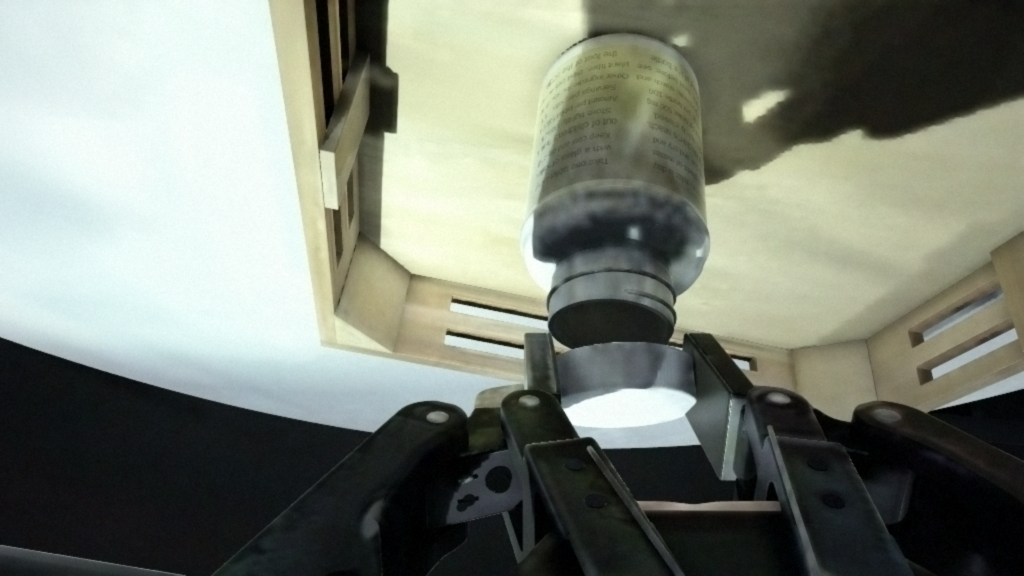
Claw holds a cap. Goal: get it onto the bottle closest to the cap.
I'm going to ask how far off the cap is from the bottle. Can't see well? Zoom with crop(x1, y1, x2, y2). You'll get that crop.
crop(490, 280, 730, 520)
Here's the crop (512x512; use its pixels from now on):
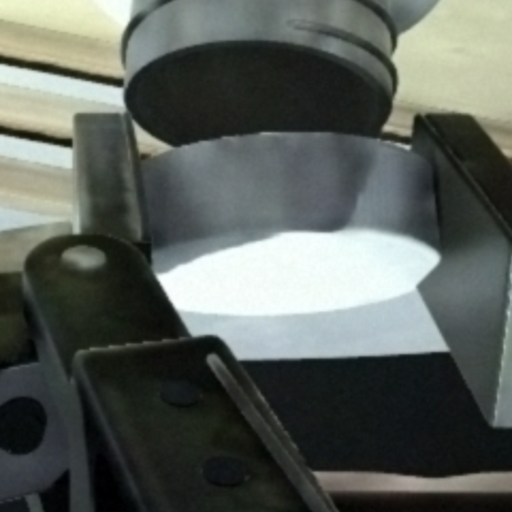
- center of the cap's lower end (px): (271, 188)
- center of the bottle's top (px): (255, 107)
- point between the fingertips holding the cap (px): (265, 182)
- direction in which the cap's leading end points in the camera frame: [0.00, -0.90, 0.44]
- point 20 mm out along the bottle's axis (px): (250, 250)
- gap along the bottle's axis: 12 mm

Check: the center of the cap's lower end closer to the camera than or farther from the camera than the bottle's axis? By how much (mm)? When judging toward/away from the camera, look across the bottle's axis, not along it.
0 mm

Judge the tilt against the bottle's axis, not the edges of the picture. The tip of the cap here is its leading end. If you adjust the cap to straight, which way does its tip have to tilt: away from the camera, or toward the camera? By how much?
Away from the camera, 6 degrees

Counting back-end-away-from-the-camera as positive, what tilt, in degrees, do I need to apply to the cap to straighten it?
-6 degrees

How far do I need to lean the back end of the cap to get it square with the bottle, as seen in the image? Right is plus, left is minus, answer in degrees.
-6°

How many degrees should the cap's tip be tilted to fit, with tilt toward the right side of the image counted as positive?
6°
